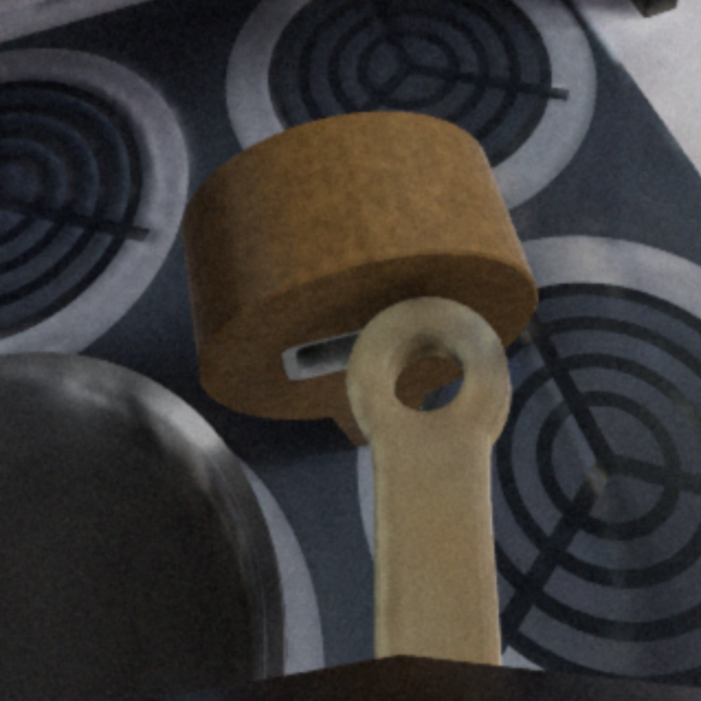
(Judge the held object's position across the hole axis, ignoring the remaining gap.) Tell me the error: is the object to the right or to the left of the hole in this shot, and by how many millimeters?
To the right, 11.7 millimeters
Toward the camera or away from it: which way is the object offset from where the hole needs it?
Toward
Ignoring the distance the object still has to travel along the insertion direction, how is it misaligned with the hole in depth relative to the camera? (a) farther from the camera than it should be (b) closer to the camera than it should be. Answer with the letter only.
b
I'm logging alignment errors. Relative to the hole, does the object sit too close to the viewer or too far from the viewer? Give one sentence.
It sits too close to the viewer.
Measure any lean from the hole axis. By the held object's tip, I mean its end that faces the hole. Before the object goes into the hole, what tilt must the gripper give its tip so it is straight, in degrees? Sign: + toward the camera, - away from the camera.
+3°
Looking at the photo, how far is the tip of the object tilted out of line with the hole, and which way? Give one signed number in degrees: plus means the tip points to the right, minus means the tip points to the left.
14°
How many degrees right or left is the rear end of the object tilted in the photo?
14° left.
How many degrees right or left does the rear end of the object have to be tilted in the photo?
14° right.
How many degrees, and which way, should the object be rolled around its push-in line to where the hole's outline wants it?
7° clockwise.
